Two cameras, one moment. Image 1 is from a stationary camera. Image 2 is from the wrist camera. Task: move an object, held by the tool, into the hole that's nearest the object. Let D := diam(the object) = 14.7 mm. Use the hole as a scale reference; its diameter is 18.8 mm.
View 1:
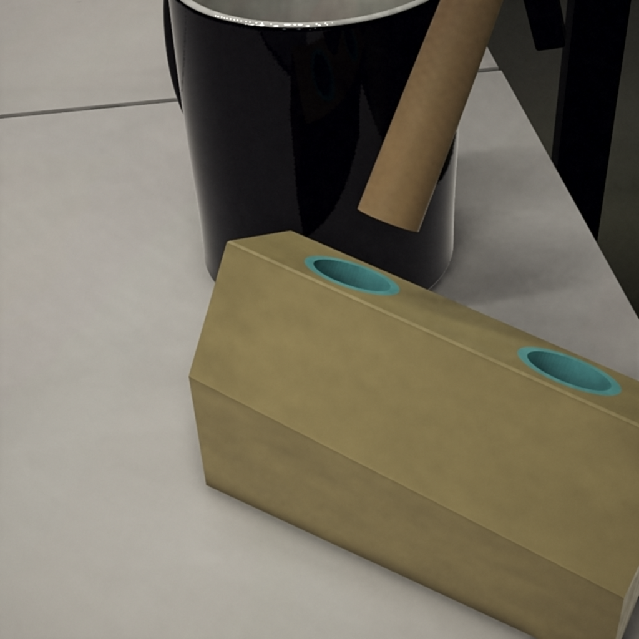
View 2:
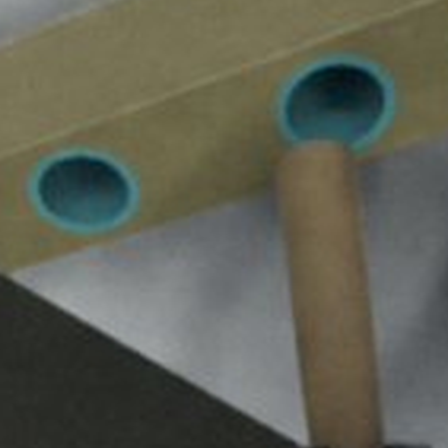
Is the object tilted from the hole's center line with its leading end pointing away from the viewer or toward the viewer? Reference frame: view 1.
Toward
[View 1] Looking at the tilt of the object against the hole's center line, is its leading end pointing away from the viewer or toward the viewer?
Toward
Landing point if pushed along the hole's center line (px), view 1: (367, 282)
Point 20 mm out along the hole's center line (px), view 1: (378, 193)
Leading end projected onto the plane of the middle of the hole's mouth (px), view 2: (310, 111)
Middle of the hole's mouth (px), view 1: (352, 275)
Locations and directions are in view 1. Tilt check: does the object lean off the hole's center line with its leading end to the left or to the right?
Left
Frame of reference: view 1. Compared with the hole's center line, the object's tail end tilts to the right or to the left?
Right
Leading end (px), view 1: (388, 219)
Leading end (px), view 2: (315, 168)
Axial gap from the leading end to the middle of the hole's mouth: 15.5 mm
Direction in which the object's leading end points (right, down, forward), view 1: [-0.34, 0.92, 0.20]
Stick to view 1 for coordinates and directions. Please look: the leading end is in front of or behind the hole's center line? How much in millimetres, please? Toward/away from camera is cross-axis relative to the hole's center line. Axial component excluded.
In front, 2.5 mm
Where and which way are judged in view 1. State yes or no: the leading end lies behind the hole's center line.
No
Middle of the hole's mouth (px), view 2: (334, 107)
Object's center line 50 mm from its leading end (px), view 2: (342, 405)
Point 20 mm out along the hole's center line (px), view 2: (342, 182)
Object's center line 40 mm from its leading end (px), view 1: (453, 48)
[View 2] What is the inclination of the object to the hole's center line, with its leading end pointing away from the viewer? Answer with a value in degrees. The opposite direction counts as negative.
-6
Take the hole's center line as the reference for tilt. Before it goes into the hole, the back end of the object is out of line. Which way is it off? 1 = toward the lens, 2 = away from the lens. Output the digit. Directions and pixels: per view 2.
2
